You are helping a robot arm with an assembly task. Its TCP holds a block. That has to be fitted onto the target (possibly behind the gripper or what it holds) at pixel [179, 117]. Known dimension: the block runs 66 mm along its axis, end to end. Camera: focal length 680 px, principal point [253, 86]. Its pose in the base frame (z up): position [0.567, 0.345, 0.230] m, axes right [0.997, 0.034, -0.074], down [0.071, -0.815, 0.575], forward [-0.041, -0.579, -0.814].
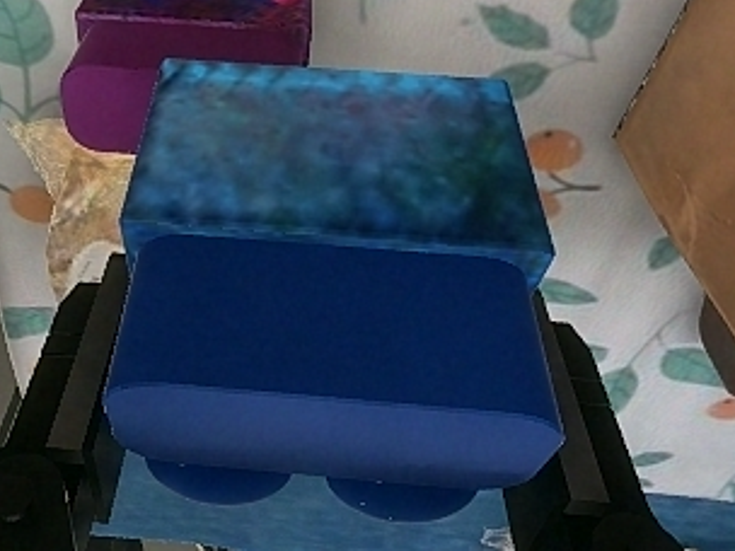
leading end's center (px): [319, 178]
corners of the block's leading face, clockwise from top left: [160, 56], [511, 78], [439, 270], [181, 250]
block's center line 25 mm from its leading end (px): [318, 285]
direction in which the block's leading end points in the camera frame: [0.08, -0.69, 0.72]
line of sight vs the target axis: 39°
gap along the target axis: 24 mm
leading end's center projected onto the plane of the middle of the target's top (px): [319, 109]
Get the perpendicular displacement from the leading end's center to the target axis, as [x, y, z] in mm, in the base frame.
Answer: [-33.8, -5.6, 0.0]
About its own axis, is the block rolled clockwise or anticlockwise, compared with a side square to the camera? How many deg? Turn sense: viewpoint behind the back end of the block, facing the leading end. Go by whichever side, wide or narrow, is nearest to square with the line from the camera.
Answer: 4° clockwise
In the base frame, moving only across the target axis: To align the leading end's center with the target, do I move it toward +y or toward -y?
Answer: -y
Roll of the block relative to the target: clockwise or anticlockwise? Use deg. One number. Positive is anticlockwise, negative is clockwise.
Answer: 1
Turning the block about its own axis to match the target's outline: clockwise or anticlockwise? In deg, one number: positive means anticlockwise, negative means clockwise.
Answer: -1
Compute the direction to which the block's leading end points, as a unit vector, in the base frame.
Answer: [0.00, 0.14, -0.99]
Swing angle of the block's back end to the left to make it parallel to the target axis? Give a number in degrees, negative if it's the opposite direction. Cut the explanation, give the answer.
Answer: 1
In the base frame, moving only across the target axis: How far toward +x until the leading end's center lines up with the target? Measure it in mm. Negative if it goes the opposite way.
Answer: -34
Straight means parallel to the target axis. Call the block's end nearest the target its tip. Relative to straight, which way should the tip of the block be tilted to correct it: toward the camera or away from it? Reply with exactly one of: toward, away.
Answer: away
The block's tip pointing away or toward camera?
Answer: toward
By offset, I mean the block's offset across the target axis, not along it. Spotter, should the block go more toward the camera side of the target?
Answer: No
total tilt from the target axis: 8°
